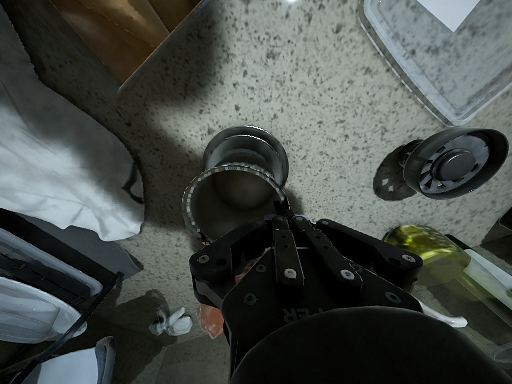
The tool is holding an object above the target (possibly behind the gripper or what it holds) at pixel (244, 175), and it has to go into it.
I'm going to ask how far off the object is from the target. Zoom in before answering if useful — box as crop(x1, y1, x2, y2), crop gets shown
crop(160, 70, 310, 220)
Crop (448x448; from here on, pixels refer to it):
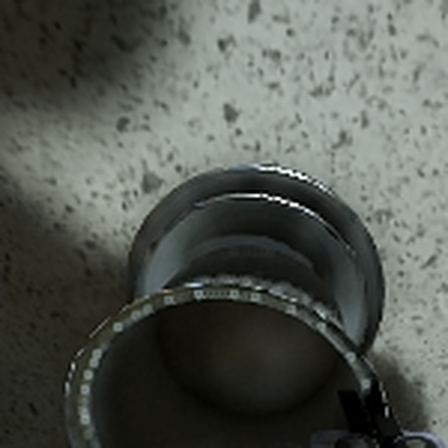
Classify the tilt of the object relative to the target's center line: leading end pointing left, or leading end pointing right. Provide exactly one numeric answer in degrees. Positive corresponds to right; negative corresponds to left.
1
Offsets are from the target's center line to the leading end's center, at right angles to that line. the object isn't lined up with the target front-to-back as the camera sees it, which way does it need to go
forward, toward the camera
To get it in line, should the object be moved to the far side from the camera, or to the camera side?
To the camera side, 9.0 mm.
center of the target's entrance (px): (252, 315)
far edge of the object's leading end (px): (236, 413)
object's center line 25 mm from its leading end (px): (244, 361)
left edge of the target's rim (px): (140, 295)
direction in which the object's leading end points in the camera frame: [0.02, -0.46, 0.89]
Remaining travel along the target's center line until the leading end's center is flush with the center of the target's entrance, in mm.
Hard to tell at this size: probably 0 to 21 mm. A closer look would help.
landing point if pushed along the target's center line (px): (250, 332)
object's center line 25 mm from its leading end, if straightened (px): (245, 362)
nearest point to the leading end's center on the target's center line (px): (251, 320)
